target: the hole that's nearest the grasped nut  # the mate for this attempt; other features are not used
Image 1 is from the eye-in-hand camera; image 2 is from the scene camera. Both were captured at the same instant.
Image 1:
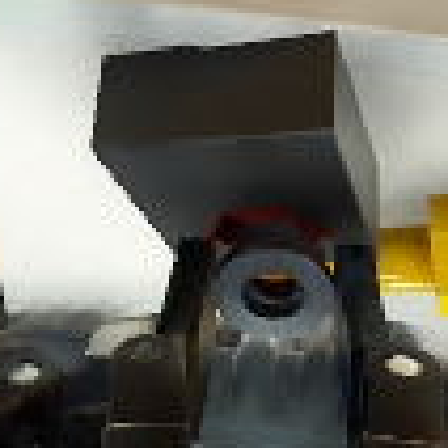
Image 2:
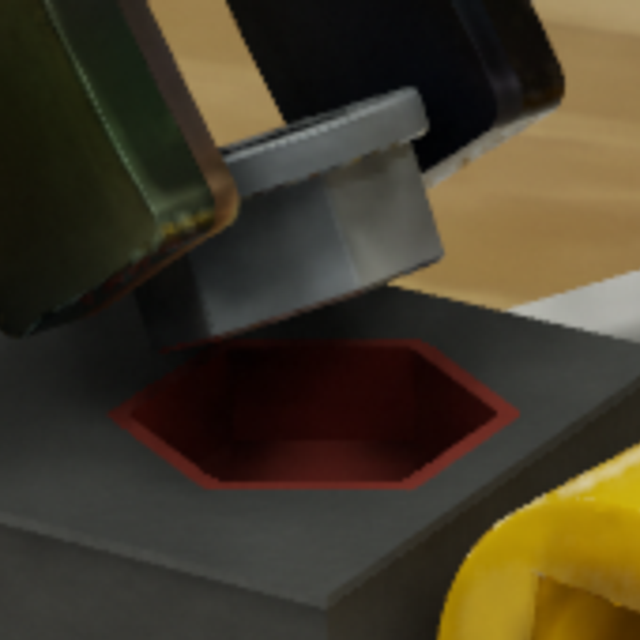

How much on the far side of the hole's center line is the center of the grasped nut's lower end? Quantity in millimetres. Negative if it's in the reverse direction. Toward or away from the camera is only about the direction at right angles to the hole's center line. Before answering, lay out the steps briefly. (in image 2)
Image 2: leading end at [299, 307], hole at [313, 413]
Image 1: leading end at [273, 257], hole at [265, 234]
Let g be the gap along the axis, d the offset away from image 2's camera, and s the offset to the right in image 2
s ≈ -0.7 mm
In image 2 it looks 7.3 mm out along the axis: 0.91 g + 0.42 d = 7.3
In image 1 it looks 4.5 mm out along the axis: 0.91 g - 0.3 d + 0.27 s = 4.5
Solving: g = 6.3 mm, d = 3.6 mm
Answer: 3.6
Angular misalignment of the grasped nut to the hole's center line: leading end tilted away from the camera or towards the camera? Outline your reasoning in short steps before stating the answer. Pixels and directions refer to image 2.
If it were straight, the grasped nut would be seen about 66° from end-on
It's seen about 87° from end-on
Its back end leans 87 - 66 = 21° away from the camera, so its leading end points towards the camera
Answer: towards
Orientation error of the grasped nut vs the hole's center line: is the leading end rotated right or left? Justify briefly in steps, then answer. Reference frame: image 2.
Leading end at [299, 307]
10 mm back along its center line: [253, 168]
If it were straight, that would be at [295, 172]
The difference has a component of 42.1 px left
At about 14.75 px/mm, that's 42.1 / 14.75 = 2.9 mm
Its back end leans asin(2.9 / 10) = 17° that way, so its leading end points right
Answer: right
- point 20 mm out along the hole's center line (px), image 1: [260, 324]
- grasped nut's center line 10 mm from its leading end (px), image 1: [272, 290]
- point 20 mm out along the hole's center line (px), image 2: [304, 142]
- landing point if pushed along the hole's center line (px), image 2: [302, 392]
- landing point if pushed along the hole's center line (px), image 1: [274, 228]
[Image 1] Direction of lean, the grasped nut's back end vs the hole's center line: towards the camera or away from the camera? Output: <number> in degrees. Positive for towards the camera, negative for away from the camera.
27
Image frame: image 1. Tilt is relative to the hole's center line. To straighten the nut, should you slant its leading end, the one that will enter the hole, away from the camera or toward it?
toward
